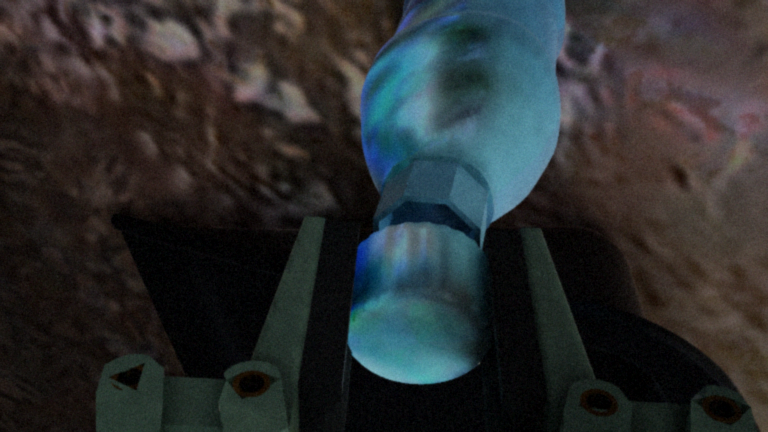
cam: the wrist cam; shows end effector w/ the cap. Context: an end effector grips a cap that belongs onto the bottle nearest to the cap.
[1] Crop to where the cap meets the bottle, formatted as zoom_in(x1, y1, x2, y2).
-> zoom_in(280, 130, 510, 360)
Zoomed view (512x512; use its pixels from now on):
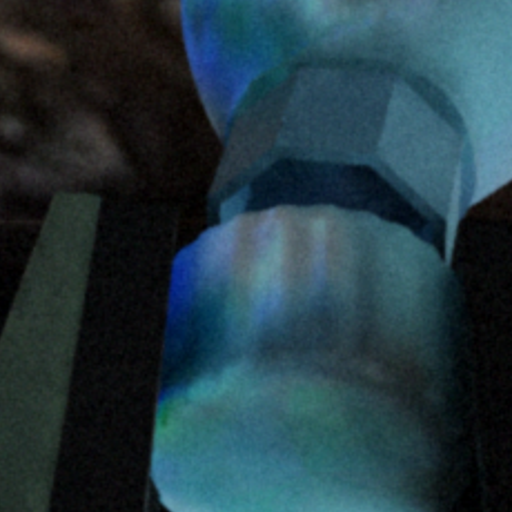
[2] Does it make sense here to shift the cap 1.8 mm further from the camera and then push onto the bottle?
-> No. That move goes the wrong way. Swing the cap's rear end 10.2 degrees to the left and 7.4 degrees nearer to the camera, pivoting on its leading end. Shift the cap 1.8 mm nearer to the camera. Then push it straight on.
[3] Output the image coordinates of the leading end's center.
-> [309, 317]
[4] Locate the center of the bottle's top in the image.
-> [324, 251]
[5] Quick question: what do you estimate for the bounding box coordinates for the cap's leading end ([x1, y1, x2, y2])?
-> [150, 201, 468, 420]
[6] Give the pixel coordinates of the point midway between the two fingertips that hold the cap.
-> [310, 304]
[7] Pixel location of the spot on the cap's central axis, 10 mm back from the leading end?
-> [308, 393]
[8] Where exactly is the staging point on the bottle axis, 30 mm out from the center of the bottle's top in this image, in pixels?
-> [272, 441]
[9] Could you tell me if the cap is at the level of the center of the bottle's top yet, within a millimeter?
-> no
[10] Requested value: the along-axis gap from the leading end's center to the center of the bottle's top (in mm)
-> 9.0
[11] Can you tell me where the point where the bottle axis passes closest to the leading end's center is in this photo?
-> [310, 303]
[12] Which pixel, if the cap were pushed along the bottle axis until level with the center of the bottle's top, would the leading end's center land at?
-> [323, 265]
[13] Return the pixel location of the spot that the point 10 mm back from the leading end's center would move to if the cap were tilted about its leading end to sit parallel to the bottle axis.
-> [292, 380]
